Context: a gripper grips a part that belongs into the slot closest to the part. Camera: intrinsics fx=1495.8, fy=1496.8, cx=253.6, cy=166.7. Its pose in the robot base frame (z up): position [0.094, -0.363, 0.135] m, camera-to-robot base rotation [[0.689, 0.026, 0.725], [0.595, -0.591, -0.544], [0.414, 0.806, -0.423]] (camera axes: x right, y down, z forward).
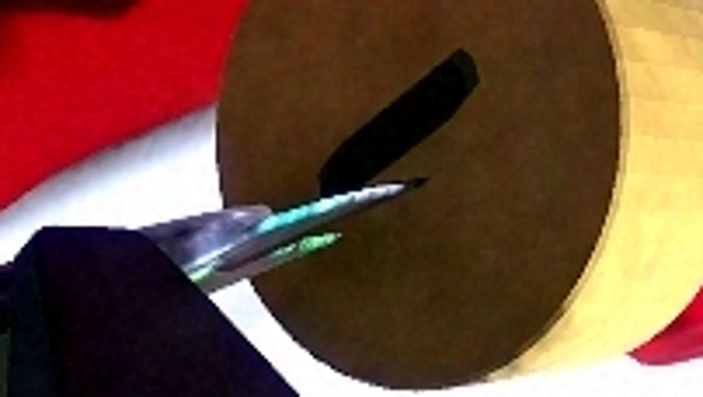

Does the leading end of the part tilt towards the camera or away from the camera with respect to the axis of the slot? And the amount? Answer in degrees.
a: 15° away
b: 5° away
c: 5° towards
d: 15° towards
b
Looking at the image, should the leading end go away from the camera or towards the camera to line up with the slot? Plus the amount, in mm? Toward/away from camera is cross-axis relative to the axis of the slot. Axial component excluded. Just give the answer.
1 mm away
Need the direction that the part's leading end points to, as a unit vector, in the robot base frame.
[0.98, 0.06, -0.20]
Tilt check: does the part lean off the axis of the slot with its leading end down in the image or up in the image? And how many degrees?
11° up
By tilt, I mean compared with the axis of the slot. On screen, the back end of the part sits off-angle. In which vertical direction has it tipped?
Down
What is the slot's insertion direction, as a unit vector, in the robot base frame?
[1.00, 0.00, 0.00]
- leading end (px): (391,204)
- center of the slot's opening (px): (394,131)
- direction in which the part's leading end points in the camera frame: [0.62, -0.17, 0.76]
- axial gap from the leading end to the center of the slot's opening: 1 mm
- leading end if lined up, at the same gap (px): (389,130)
